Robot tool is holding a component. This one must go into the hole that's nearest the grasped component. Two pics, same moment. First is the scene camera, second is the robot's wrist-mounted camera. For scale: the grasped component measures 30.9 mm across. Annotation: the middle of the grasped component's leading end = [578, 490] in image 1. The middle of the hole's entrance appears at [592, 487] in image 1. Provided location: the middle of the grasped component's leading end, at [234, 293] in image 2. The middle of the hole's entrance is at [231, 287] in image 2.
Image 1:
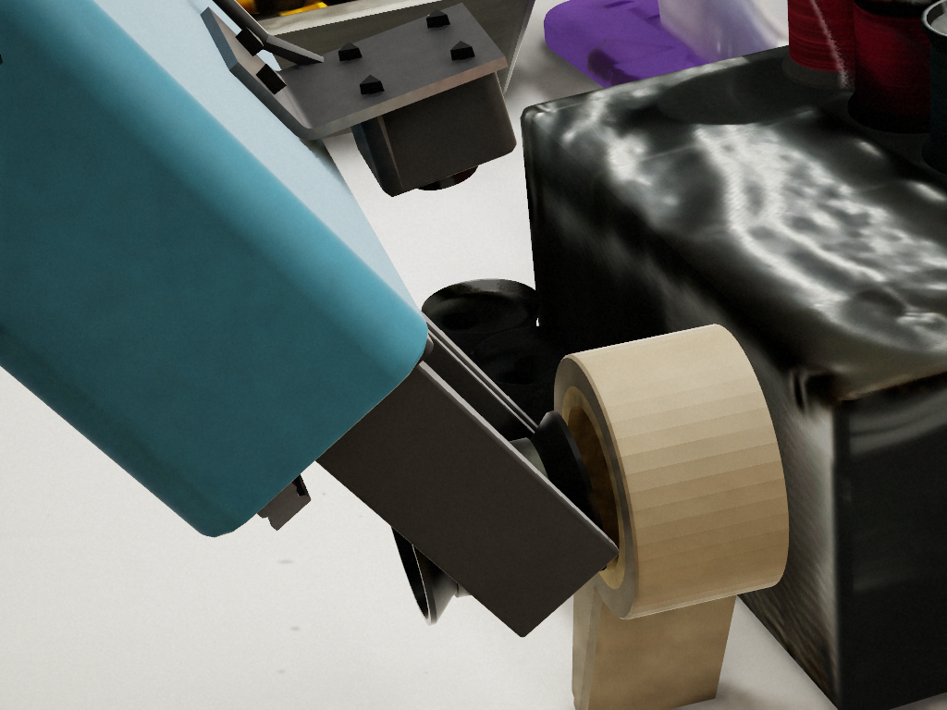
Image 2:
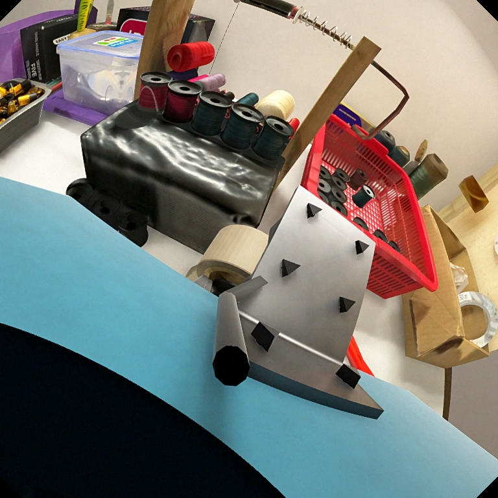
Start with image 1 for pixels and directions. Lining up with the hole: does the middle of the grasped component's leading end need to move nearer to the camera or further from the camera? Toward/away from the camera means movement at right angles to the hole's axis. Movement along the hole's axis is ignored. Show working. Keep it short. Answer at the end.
Image 1: leading end at [578, 490], hole at [592, 487]
Image 2: leading end at [234, 293], hole at [231, 287]
Let g be the gap along the axis, d the offset away from image 1's camera, and s the offset downward in image 1
s ≈ -0.1 mm
In image 1 it looks 2.7 mm out along the axis: 0.98 g + 0.22 d = 2.7
In image 2 it looks 3.2 mm across the axis (right is positive): -0.91 d + 0.42 s = 3.2
Solving: g = 3.6 mm, d = -3.6 mm
Answer: further
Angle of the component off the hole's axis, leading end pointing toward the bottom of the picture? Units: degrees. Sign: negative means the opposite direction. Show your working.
Leading end at [578, 490]
30 mm back along its center line: [424, 538]
If it were straight, that would be at [422, 524]
The difference has a component of 14.5 px toward the bottom of the picture
At about 5.46 px/mm, that's 14.5 / 5.46 = 2.7 mm
Its rear end leans asin(2.7 / 30) = 5° that way, so its leading end points toward the top of the picture
Answer: -5
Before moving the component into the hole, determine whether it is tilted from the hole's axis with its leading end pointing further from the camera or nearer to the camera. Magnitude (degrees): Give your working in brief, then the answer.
Leading end at [578, 490]
30 mm back along its center line: [424, 538]
If it were straight, that would be at [422, 524]
The difference has a component of 1.2 px further from the camera
At about 0.83 px/mm, that's 1.2 / 0.83 = 1.4 mm
Its rear end leans asin(1.4 / 30) = 3° that way, so its leading end points nearer to the camera
Answer: nearer, 3°
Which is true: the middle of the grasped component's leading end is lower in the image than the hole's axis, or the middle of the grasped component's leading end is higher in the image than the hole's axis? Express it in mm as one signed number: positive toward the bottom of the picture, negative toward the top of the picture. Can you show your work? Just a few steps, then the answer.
Leading end at [578, 490], hole at [592, 487]
Gap along the axis ≈ 3.6 mm
Pushed straight in, it lands at [596, 486]
Its miss has a component of 0.6 px toward the top of the picture
Scale that way ≈ 5.37 px/mm
Offset = 0.6 / 5.37 = 0.1 mm
Answer: -0.1
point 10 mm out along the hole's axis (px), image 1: [541, 498]
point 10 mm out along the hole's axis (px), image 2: [224, 300]
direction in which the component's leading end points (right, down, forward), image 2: [0.41, -0.76, 0.51]
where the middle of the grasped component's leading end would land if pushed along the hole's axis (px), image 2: [237, 289]
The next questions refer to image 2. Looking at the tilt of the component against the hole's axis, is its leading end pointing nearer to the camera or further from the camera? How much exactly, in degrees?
nearer, 6°
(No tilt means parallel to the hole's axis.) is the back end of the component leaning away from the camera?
yes
